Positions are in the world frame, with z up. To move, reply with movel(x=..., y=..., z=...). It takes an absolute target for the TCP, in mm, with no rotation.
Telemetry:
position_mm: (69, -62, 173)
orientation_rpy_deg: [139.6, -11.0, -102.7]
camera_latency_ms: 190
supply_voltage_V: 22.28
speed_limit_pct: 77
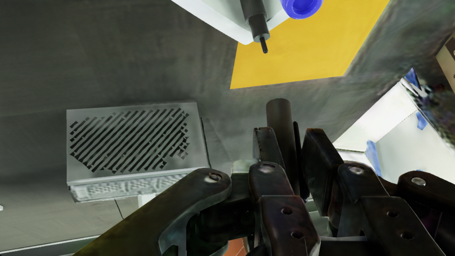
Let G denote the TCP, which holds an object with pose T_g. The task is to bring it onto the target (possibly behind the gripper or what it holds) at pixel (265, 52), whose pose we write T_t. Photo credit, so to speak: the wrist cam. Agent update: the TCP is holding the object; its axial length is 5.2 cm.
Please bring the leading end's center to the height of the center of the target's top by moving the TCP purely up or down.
movel(x=69, y=-62, z=144)
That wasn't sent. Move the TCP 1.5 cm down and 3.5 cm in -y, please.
movel(x=69, y=-97, z=158)
